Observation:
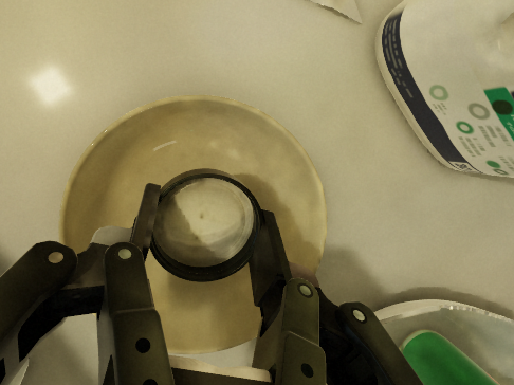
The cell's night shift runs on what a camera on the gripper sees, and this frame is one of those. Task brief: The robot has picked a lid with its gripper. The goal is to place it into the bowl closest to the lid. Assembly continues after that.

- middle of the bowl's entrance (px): (198, 233)
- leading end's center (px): (203, 219)
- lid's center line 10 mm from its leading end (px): (205, 228)
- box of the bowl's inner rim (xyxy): [64, 99, 323, 350]
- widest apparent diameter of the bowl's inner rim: 261 px
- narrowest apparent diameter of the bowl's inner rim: 248 px
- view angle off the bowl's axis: 19°
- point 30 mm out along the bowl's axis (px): (204, 255)
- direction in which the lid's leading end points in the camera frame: [-0.09, -0.24, 0.97]
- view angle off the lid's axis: 22°
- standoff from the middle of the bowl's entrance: 20 mm
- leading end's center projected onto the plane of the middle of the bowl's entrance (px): (199, 209)
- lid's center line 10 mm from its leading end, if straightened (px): (205, 226)
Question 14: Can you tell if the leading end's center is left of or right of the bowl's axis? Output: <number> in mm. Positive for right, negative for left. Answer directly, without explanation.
4
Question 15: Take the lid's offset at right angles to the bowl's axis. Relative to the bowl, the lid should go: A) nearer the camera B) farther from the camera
B
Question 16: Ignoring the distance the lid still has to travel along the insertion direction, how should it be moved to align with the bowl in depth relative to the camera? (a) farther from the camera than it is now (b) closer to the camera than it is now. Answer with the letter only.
a
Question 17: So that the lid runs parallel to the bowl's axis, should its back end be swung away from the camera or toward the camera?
toward
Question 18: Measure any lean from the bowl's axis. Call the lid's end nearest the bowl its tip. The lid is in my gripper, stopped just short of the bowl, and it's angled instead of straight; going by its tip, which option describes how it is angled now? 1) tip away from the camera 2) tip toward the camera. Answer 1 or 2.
2
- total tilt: 5°
